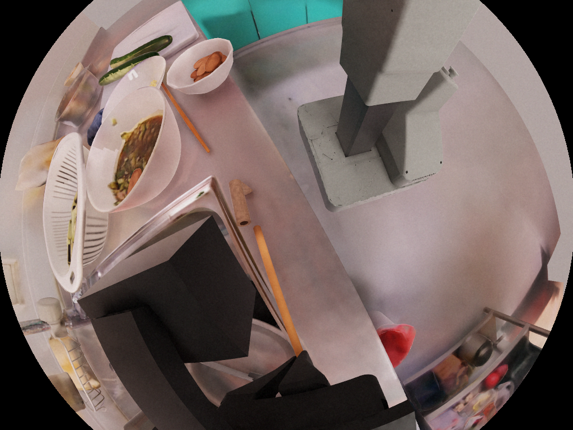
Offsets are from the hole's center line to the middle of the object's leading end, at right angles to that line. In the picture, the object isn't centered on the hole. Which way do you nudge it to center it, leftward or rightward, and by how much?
Leftward, 10.1 mm
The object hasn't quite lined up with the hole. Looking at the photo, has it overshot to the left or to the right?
It has overshot to the right.
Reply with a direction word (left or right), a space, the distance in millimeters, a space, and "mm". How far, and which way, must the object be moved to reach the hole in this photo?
left 10.1 mm
